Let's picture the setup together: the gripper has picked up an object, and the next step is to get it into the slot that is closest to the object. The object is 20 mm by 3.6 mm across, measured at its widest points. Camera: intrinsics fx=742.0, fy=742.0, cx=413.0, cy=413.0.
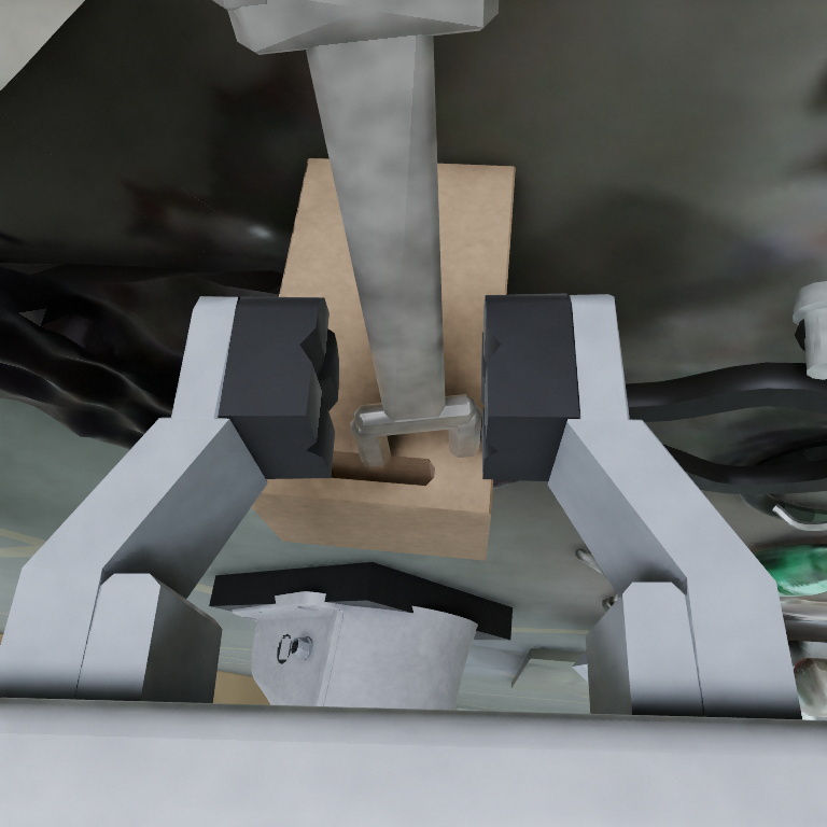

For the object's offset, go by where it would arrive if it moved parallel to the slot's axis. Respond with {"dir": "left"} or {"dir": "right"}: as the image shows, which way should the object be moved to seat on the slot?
{"dir": "left"}
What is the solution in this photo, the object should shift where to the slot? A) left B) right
A
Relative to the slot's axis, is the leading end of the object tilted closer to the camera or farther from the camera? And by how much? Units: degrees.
0°
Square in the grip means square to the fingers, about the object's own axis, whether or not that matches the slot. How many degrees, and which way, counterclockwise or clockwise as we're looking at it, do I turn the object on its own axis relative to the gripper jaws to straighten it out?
7 degrees clockwise
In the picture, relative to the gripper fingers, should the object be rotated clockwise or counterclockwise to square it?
It should be rotated clockwise.
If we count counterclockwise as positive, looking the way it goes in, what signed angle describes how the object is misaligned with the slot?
11°
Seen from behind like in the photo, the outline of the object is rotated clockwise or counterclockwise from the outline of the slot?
counterclockwise
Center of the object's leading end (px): [420, 454]
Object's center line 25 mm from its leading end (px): [412, 390]
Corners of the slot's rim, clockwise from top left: [316, 449], [436, 459], [433, 486], [311, 476]
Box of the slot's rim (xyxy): [311, 449, 436, 486]
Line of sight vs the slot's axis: 21°
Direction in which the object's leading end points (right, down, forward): [0.05, 0.41, 0.91]
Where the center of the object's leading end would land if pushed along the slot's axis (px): [421, 460]
